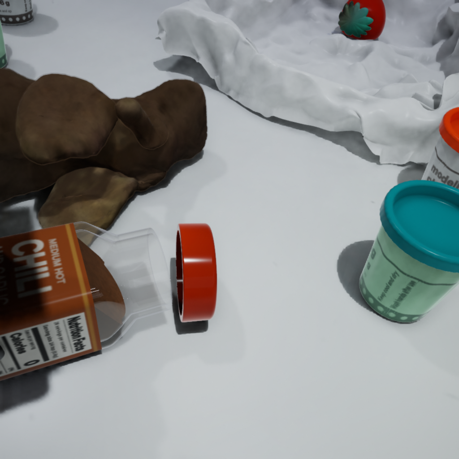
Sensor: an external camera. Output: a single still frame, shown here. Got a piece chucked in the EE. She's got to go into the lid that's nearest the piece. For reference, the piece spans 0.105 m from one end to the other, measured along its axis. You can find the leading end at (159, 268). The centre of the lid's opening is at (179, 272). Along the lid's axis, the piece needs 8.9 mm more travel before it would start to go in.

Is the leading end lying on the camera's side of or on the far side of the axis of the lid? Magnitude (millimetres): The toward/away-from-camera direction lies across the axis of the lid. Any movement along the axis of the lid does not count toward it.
Hard to tell from this view: probably between 19 mm to the camera's side and 11 mm to the far side. A closer look or another angle would help.
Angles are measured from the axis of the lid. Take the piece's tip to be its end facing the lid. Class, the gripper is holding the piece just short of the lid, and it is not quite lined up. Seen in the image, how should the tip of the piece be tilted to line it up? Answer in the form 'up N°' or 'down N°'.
down 11°
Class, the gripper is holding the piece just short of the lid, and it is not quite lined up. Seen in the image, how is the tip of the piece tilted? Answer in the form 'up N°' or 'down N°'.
up 11°
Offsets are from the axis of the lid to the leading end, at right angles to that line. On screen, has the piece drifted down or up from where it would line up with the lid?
Up
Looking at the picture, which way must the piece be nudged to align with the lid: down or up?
Down
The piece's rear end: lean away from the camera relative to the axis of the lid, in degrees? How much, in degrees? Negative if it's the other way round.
-10
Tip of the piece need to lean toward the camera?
Yes
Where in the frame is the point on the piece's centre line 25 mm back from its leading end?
(102, 282)
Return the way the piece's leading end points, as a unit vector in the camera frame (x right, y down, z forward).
[0.91, -0.22, 0.35]
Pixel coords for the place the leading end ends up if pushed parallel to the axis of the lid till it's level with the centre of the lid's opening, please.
(179, 267)
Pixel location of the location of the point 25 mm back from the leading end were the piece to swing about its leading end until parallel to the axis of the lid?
(101, 271)
